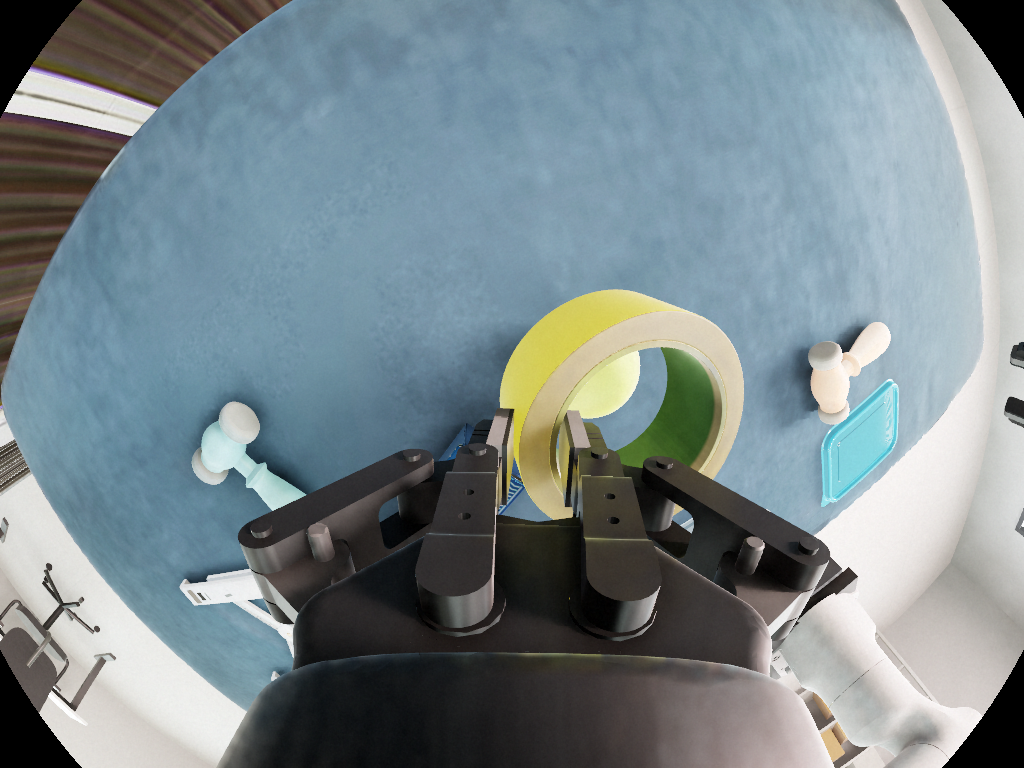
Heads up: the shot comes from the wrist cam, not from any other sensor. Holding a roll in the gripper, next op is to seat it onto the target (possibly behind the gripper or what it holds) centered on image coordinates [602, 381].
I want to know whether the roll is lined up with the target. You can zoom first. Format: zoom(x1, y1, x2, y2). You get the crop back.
zoom(410, 230, 720, 540)
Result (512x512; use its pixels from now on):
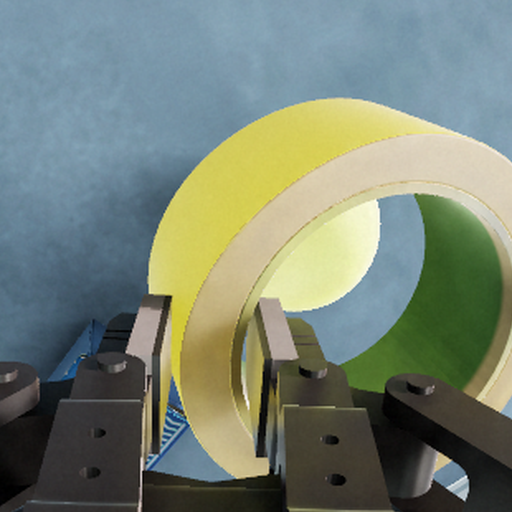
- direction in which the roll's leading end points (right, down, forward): [-0.17, -0.36, 0.92]
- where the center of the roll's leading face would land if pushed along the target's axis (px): (303, 249)
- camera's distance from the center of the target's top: 21.9 cm
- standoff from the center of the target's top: 17.1 mm
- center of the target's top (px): (318, 249)
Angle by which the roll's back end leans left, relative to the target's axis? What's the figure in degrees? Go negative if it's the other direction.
-5
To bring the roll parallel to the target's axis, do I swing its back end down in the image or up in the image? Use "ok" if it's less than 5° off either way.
ok
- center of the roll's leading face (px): (318, 266)
